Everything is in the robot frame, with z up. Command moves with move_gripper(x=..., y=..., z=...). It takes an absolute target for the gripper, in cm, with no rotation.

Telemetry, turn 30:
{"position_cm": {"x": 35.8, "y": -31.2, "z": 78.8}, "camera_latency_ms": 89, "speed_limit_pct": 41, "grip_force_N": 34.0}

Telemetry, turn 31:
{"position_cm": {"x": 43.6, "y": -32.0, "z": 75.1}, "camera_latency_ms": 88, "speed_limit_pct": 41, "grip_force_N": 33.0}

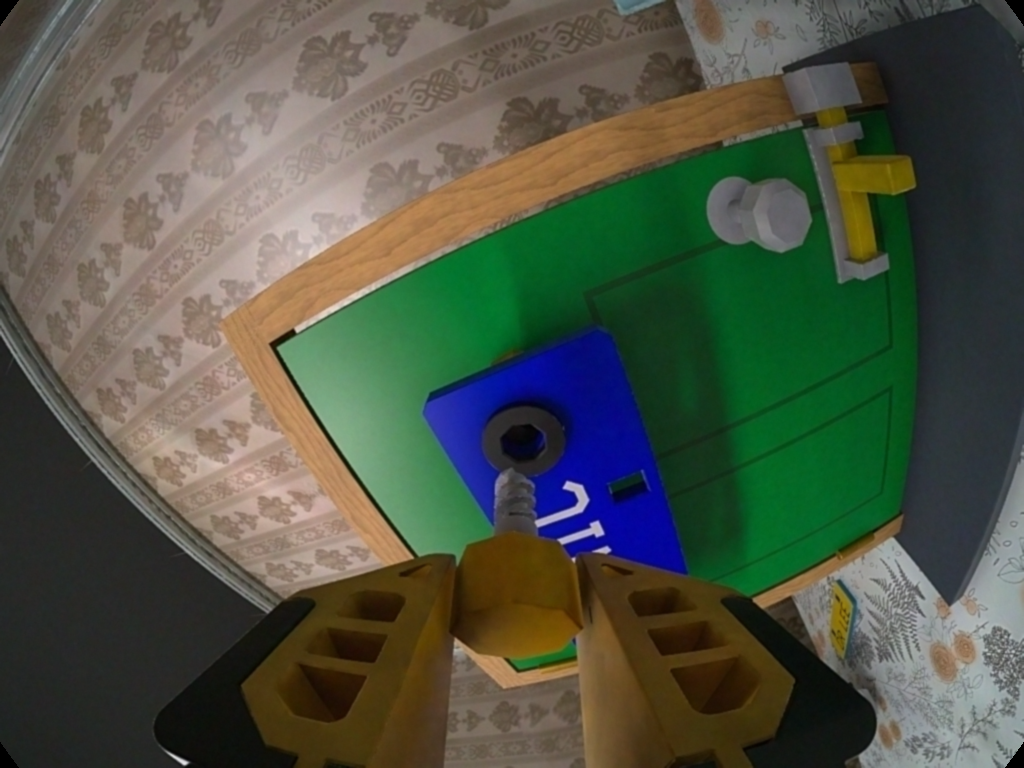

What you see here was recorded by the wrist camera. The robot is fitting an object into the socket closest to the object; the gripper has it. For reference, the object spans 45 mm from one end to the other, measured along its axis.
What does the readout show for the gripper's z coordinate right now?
75.1 cm
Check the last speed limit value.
41%
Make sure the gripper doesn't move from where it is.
move_gripper(x=43.6, y=-32.0, z=75.1)
